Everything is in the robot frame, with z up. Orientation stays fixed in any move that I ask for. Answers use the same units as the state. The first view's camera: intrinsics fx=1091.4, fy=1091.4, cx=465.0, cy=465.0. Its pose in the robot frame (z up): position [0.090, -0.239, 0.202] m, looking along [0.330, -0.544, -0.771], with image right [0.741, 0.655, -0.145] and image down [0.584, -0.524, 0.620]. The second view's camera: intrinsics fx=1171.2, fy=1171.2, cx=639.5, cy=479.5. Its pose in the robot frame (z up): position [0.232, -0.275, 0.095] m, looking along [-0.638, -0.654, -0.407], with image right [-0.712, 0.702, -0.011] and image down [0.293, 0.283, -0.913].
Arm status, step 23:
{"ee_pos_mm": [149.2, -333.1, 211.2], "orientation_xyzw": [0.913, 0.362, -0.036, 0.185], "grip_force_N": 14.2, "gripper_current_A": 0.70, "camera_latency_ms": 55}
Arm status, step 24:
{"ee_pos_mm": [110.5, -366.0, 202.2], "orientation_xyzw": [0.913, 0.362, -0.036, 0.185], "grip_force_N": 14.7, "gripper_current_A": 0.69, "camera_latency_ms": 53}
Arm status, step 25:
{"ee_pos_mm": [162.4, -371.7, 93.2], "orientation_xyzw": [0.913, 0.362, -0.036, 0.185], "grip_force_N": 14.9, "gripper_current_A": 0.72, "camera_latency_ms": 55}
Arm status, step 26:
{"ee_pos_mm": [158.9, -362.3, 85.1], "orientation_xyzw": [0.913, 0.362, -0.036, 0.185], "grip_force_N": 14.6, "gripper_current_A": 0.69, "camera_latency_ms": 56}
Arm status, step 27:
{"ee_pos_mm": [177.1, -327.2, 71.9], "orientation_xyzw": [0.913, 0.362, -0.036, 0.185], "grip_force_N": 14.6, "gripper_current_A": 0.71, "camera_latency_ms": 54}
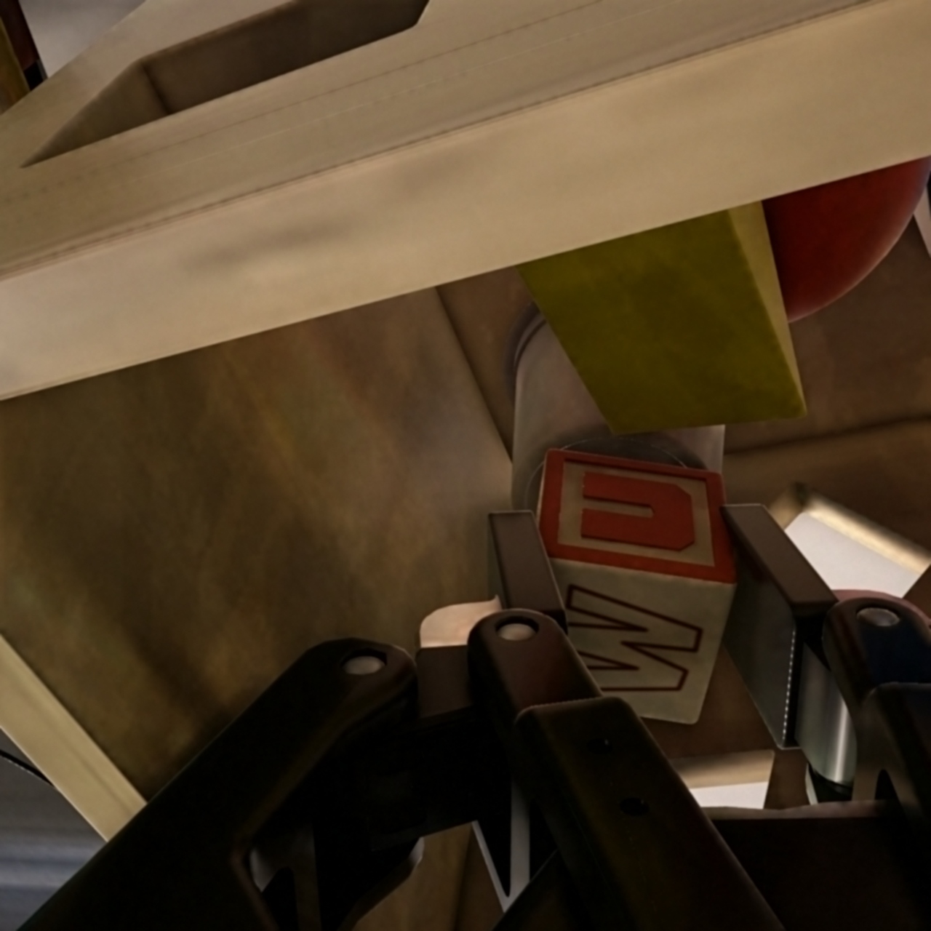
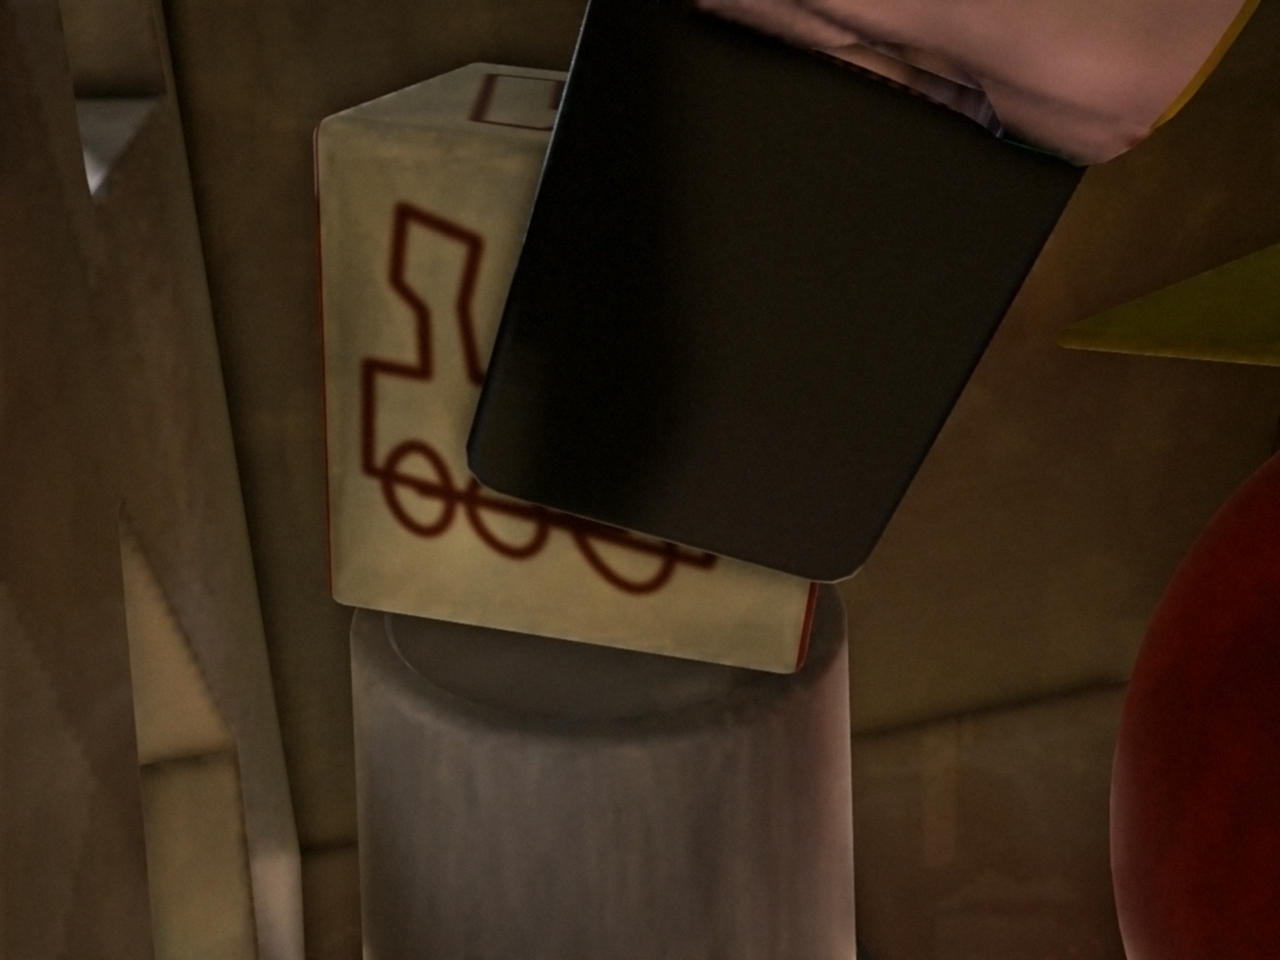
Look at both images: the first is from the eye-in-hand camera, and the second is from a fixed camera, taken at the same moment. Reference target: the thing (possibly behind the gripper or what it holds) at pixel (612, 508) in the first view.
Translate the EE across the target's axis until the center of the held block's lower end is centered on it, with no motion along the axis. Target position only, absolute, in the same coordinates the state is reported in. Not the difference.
[176.3, -328.5, 71.9]
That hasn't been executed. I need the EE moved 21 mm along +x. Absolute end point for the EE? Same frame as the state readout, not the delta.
[198.1, -327.2, 71.9]
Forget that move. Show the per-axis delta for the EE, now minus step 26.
[18.2, 35.1, -13.2]
